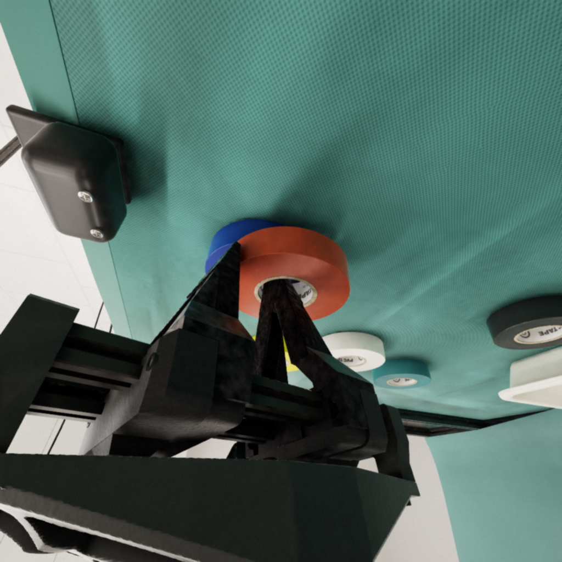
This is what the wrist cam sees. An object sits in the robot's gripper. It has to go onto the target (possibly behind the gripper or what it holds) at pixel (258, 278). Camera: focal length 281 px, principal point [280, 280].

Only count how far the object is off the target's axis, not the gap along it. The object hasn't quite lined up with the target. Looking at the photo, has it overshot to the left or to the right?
It has overshot to the right.
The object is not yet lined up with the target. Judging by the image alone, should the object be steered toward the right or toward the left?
Toward the left
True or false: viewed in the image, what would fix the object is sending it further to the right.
False
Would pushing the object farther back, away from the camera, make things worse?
No
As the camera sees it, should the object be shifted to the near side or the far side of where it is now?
the far side
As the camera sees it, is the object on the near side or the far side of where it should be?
the near side
